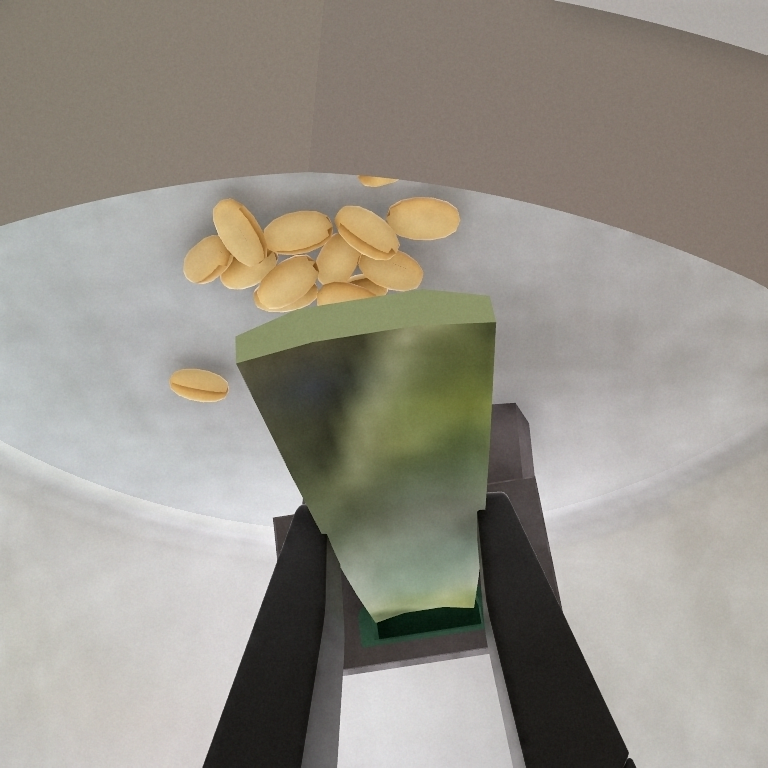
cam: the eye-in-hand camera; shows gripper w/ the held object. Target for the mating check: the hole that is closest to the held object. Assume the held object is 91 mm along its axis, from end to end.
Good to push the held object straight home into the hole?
No. Tilt the held object's back end 11° toward the bottom of the picture, pivoting on its leading end. Then push it straight in.
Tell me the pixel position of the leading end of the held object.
(422, 602)
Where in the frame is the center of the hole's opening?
(425, 608)
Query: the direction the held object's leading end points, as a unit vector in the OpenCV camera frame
[0.10, 0.50, 0.86]
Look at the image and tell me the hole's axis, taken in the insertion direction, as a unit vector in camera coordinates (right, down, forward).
[0.09, 0.32, 0.94]
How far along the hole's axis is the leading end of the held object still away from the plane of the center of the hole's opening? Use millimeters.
Hard to tell from nearly end-on: roughly 7 to 25 mm. A look from the side would help.
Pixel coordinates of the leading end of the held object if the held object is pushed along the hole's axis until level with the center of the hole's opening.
(425, 608)
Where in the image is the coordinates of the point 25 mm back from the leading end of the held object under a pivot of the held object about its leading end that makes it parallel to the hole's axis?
(415, 586)
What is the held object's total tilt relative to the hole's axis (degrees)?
11°
